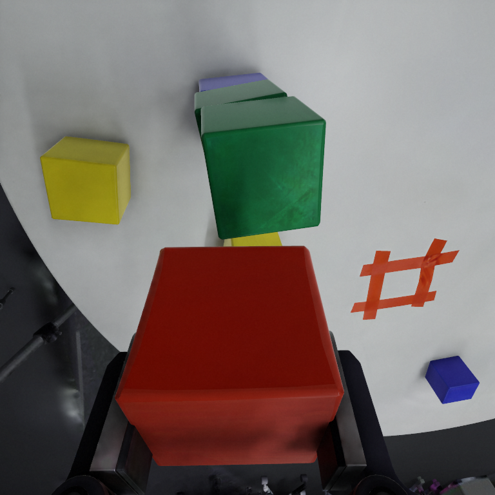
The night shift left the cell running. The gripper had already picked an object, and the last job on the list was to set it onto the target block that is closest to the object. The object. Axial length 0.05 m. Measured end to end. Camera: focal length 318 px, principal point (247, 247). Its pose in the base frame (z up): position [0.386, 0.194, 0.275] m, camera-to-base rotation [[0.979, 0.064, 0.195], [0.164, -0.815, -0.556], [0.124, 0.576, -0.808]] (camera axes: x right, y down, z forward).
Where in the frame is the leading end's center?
(236, 293)
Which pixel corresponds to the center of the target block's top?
(267, 186)
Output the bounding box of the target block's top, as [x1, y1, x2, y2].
[200, 118, 327, 241]
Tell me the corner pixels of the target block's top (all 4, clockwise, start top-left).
(200, 134), (327, 118), (320, 227), (218, 241)
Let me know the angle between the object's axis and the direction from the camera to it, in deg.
49.1
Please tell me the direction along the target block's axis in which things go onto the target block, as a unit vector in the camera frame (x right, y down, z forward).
[-0.12, -0.58, 0.81]
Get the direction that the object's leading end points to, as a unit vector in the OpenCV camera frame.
[-0.01, -0.65, 0.76]
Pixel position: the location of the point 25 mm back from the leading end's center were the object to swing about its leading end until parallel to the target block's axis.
(244, 348)
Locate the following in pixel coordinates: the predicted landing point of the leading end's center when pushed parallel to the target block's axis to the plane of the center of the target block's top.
(229, 241)
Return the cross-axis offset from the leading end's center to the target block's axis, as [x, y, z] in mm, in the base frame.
[12.6, 29.6, 0.0]
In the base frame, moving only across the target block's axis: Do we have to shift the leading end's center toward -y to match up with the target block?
no
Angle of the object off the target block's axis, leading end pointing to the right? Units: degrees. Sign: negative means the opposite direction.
+7.5
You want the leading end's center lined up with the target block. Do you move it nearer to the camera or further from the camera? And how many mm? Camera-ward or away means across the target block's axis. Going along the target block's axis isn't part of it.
22.8 mm nearer
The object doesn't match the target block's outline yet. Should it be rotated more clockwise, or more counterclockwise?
It should be rotated more counterclockwise.
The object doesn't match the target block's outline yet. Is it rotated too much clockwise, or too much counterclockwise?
It's rotated too much clockwise.
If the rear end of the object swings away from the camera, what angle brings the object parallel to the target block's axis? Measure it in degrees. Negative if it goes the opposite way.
-3.9
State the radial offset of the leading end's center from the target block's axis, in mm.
32.2
